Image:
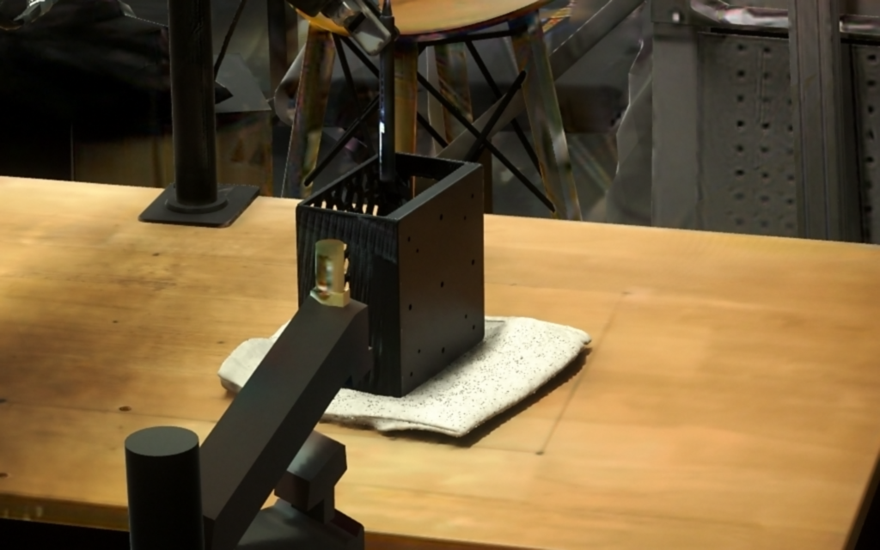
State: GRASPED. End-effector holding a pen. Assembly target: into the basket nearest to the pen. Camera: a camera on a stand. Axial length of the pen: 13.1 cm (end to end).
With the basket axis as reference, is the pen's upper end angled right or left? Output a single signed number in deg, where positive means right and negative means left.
+1

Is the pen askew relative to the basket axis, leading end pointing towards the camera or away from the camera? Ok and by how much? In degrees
towards, 9 deg

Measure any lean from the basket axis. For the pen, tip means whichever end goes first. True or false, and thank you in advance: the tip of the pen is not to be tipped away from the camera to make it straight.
False

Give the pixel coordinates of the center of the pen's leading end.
(387, 181)

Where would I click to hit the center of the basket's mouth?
(385, 183)

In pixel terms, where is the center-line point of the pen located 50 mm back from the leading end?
(387, 109)

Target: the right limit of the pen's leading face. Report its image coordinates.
(395, 181)

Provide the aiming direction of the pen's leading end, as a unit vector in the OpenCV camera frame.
[0.00, 0.98, 0.20]

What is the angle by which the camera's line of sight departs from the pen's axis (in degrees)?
80 deg

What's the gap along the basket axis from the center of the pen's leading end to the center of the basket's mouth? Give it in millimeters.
1 mm

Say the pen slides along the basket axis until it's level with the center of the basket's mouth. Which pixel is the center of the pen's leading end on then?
(387, 182)

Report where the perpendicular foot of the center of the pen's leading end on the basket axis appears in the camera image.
(385, 182)

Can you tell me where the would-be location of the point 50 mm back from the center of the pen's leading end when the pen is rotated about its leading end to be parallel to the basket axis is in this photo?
(386, 112)
